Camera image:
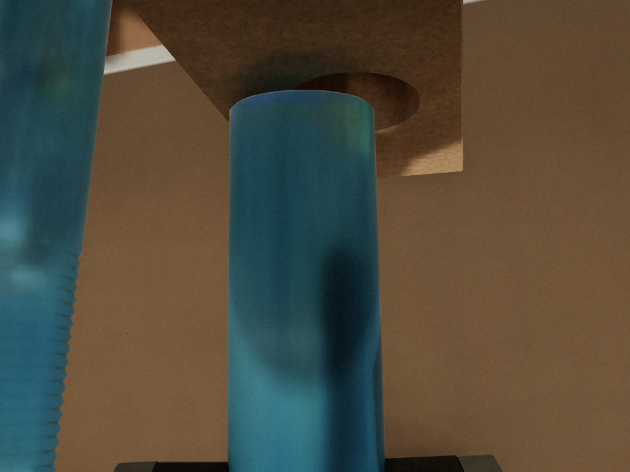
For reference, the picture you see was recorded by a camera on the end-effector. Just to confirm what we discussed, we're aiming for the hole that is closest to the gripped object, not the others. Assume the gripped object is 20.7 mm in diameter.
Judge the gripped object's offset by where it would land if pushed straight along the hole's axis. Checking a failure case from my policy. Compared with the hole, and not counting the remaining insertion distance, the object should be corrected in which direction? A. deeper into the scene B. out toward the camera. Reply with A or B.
A

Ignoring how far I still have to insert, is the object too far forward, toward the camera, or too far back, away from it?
It's too far forward.

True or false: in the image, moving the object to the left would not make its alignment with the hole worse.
False

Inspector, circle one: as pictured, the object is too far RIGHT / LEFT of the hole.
Left

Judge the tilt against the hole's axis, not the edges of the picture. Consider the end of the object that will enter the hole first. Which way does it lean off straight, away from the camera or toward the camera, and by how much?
Toward the camera, 11°
